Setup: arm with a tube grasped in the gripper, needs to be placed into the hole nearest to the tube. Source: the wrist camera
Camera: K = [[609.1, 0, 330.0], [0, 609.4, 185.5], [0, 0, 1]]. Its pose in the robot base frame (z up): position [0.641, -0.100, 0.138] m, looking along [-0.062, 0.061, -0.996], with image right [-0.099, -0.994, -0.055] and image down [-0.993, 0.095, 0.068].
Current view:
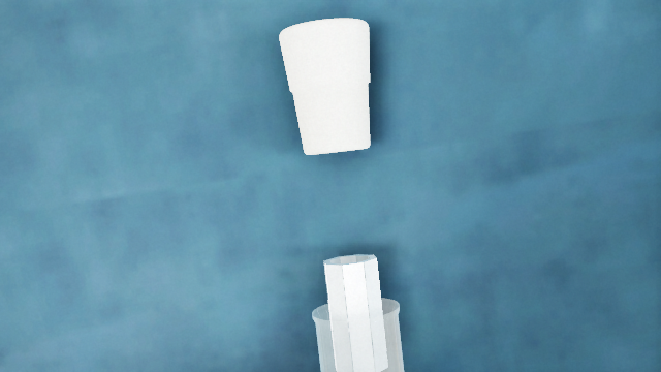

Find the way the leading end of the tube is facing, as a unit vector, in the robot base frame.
[1.00, 0.01, -0.02]
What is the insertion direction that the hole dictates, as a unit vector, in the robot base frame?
[1.00, 0.01, 0.00]
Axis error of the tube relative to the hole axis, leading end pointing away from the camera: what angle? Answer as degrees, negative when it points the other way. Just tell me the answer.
1
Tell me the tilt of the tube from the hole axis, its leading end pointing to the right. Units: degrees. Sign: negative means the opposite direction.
0
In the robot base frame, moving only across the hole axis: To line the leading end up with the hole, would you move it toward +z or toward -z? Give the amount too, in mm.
Can't tell exactly from this view: probably between 8.0 mm -z and 13.0 mm +z. I'd look again from closer, or from another side.
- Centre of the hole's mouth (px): (337, 151)
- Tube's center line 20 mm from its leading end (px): (359, 347)
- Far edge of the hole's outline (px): (337, 151)
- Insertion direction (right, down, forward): [-0.11, -0.99, -0.07]
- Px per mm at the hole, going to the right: 4.5
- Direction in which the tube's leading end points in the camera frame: [-0.11, -0.99, -0.05]
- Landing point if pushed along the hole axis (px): (337, 151)
